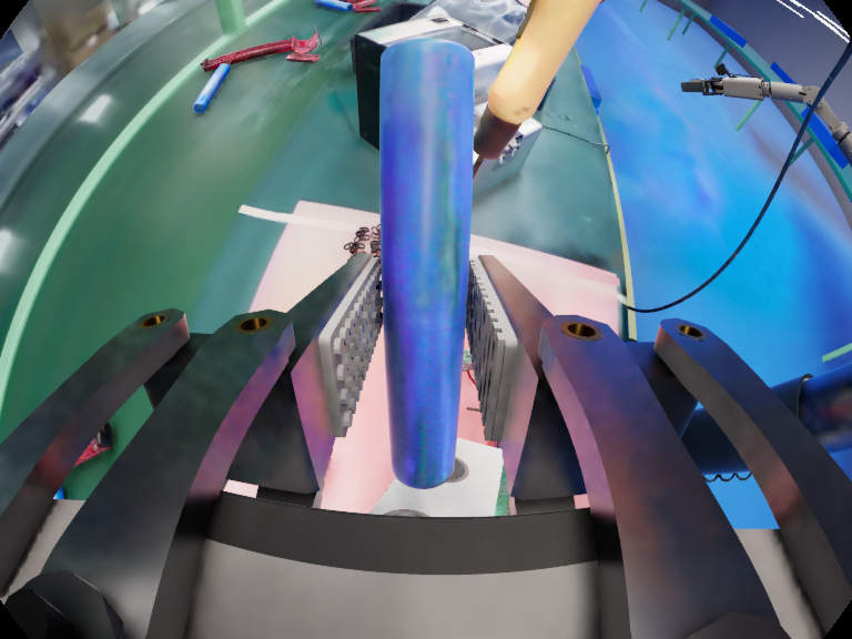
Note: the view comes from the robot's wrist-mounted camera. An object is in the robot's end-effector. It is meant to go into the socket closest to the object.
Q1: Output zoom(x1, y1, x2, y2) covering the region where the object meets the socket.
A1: zoom(260, 189, 710, 639)
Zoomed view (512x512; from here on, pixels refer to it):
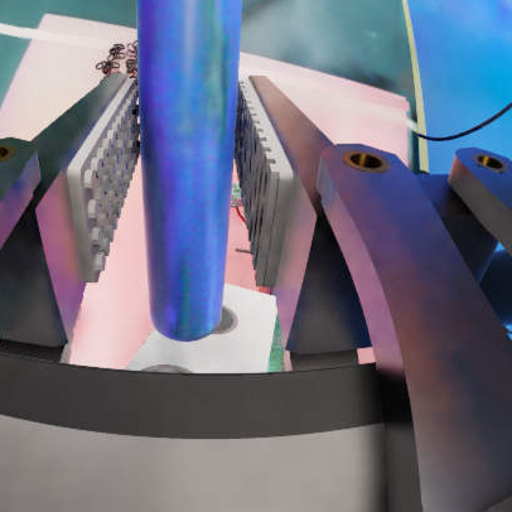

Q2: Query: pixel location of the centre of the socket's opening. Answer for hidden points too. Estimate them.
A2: [171, 390]

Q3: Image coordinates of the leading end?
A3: [185, 318]

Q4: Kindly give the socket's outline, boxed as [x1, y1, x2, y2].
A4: [136, 368, 205, 415]

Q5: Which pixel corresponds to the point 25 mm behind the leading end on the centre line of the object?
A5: [186, 265]

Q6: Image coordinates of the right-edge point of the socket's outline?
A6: [205, 397]

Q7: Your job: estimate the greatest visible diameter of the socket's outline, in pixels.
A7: 69

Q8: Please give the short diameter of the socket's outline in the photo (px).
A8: 46

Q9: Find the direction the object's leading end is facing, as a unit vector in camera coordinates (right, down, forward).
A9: [-0.01, 0.92, 0.40]

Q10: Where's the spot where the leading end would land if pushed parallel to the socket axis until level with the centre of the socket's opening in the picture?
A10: [170, 384]

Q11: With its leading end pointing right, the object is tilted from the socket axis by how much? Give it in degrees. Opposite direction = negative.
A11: 8

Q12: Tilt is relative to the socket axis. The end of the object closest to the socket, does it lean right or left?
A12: It leans right.

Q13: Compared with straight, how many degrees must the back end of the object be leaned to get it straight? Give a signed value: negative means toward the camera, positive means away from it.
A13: +15°

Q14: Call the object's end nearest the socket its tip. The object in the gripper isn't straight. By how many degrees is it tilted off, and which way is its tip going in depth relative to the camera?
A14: 15°, tip away from the camera
